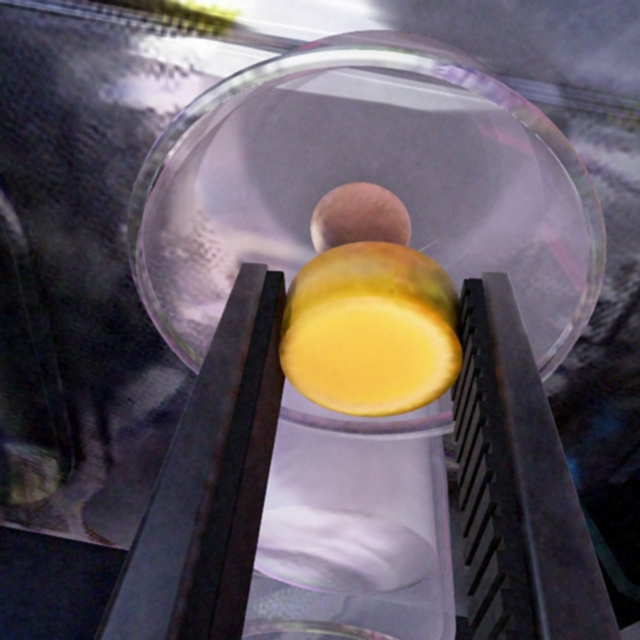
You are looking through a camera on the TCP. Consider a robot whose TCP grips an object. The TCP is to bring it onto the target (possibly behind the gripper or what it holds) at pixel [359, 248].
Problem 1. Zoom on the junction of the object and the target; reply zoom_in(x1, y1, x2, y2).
zoom_in(150, 80, 490, 420)
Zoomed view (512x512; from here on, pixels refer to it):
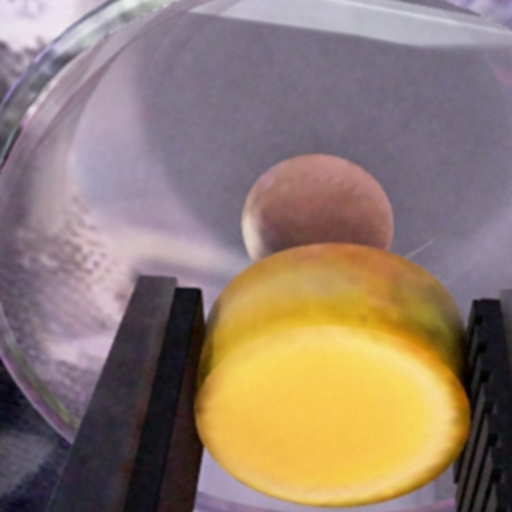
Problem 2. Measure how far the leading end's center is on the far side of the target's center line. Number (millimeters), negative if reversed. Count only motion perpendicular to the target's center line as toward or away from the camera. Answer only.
-7.6
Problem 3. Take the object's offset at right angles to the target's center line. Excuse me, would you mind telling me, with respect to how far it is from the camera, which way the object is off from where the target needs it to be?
Too near the camera
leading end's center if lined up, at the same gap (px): [301, 382]
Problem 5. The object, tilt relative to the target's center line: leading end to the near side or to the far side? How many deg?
2° to the near side
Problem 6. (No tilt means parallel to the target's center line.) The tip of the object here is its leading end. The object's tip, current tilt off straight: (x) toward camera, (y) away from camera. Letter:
x
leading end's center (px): [333, 341]
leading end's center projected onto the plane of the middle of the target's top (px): [343, 214]
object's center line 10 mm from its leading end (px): [329, 399]
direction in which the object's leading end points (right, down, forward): [0.11, -0.69, 0.72]
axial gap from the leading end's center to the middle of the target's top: 29.2 mm
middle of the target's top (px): [315, 254]
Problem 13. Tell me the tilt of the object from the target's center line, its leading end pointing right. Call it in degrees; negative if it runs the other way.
0
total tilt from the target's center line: 2°
